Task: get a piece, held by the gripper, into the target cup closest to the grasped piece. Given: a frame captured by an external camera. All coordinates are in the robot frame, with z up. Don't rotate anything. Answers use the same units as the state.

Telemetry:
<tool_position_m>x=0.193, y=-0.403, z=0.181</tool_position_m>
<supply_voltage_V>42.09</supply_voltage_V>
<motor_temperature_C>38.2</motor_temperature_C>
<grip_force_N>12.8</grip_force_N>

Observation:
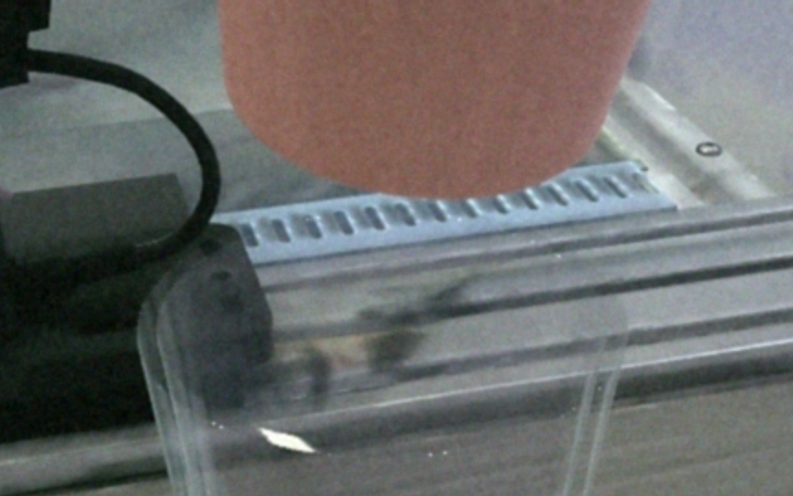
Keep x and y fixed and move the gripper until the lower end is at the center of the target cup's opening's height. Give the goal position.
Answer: x=0.193, y=-0.403, z=0.147
